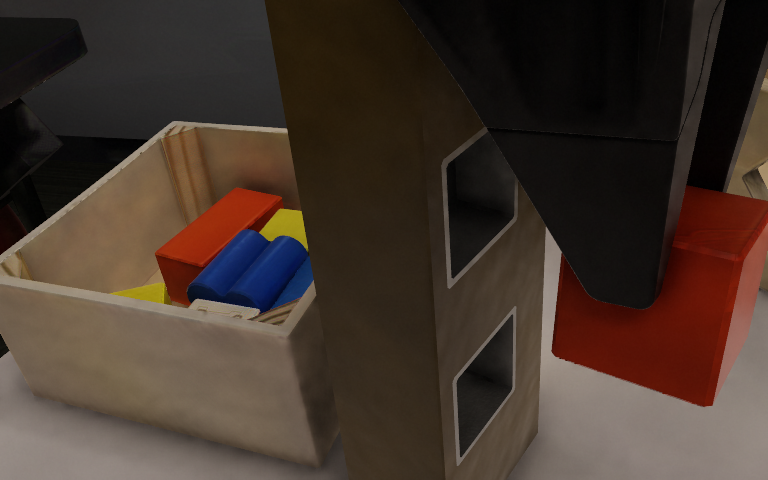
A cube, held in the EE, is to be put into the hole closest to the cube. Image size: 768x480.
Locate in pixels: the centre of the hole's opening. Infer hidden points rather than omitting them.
(483, 193)
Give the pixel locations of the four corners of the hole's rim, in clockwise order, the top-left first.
(446, 165), (515, 109), (514, 217), (451, 280)
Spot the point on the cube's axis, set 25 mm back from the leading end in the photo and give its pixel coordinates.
(722, 296)
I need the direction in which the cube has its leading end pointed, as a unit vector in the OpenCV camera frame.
[-0.81, -0.23, 0.54]
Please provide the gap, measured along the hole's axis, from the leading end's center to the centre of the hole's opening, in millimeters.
32.3 mm
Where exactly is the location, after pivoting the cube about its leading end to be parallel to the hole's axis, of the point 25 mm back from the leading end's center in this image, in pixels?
(722, 300)
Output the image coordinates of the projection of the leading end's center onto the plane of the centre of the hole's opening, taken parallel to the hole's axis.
(444, 220)
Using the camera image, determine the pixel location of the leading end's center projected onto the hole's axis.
(618, 228)
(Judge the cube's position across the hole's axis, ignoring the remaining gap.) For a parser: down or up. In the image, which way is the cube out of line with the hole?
down
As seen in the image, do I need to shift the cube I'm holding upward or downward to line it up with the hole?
upward
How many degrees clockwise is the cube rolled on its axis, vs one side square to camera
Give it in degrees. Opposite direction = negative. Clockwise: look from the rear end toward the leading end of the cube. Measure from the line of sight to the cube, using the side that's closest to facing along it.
-26
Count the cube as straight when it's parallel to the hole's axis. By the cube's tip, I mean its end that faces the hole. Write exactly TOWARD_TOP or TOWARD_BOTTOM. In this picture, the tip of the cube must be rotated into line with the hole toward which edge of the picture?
TOWARD_TOP
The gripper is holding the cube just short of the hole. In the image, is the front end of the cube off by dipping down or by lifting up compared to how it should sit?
down
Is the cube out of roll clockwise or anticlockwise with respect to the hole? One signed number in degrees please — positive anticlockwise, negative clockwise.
-11
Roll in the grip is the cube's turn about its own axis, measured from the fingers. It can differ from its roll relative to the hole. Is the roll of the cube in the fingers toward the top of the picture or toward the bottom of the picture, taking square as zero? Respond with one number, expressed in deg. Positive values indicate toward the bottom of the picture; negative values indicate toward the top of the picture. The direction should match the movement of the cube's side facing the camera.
-6
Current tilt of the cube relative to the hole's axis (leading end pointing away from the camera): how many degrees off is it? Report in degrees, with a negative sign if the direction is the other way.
1
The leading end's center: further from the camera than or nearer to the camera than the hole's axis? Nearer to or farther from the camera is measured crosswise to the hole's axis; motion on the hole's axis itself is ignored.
Nearer
